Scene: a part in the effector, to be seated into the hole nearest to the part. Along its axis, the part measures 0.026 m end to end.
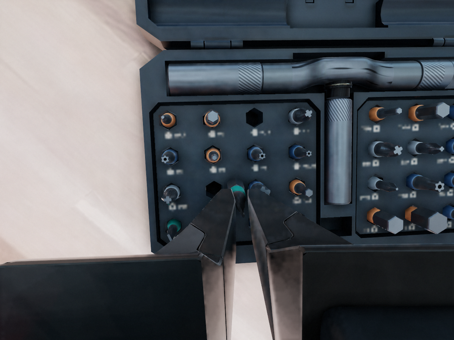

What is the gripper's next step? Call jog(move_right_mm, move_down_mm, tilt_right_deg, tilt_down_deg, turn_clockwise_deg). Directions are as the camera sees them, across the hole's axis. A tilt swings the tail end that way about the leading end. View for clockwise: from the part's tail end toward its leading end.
jog(-8.6, 2.3, 2, -10, 0)
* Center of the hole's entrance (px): [214, 190]
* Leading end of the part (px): [234, 185]
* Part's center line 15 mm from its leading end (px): [237, 198]
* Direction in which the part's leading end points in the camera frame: [-0.05, -0.27, 0.96]
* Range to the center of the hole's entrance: 12.3 cm
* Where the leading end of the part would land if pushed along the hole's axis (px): [234, 184]
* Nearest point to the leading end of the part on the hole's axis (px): [214, 191]
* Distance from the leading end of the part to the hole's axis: 9 mm
